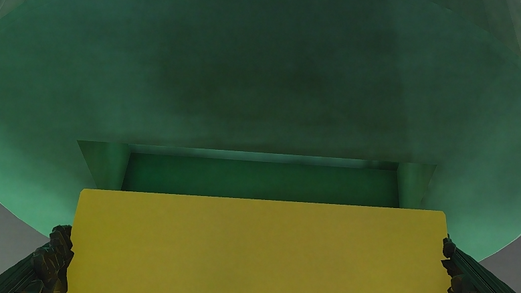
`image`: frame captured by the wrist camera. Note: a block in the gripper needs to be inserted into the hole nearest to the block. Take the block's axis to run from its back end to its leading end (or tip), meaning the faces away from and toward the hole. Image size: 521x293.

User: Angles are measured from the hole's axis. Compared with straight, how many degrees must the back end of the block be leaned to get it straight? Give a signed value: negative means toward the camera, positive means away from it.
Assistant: -7.8°

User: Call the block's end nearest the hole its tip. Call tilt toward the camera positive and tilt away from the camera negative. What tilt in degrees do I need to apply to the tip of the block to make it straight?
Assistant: -7.8°

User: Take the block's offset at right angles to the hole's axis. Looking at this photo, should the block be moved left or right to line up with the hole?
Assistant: It should be moved left.

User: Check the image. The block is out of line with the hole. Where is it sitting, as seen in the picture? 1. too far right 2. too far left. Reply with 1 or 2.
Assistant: 1

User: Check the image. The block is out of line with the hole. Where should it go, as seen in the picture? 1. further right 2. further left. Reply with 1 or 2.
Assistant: 2

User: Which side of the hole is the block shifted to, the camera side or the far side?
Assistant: The far side, 0.8 mm.

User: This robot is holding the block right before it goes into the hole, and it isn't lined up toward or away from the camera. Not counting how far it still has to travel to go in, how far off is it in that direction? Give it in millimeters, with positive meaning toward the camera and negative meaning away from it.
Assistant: -0.8 mm

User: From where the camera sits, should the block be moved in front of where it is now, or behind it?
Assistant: in front
